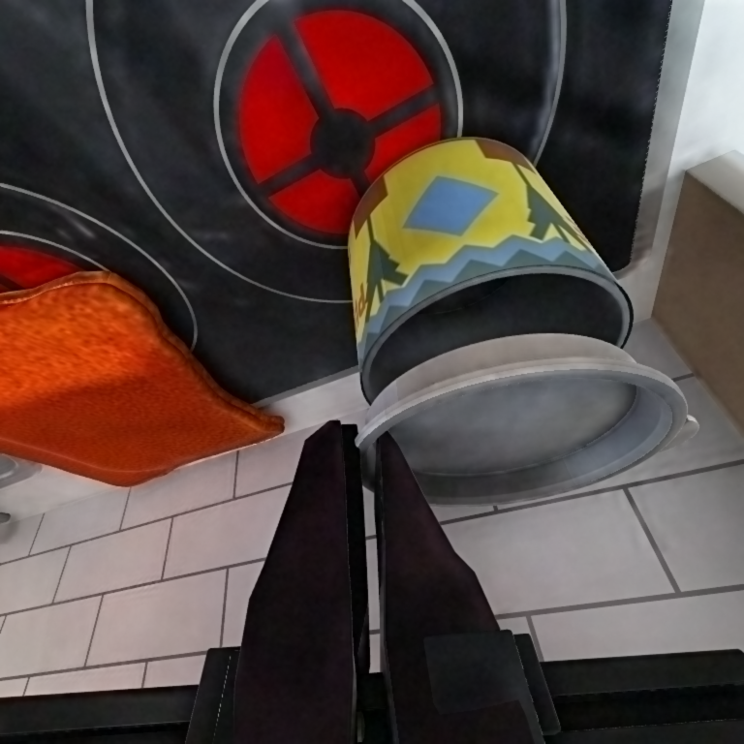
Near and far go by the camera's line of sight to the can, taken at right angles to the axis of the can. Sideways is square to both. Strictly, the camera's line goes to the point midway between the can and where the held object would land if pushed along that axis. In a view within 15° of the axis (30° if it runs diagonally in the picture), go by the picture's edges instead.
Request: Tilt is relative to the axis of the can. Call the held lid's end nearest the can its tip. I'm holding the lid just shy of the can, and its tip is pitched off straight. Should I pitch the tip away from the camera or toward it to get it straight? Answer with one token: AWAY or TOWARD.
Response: TOWARD

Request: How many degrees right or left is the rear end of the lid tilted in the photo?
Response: 2° left.

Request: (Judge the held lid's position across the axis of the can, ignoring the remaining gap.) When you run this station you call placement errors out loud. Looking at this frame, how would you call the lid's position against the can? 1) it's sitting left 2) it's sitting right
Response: 1

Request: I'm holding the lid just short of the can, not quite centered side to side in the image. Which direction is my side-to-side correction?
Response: Rightward.

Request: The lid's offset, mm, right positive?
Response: -2.6 mm
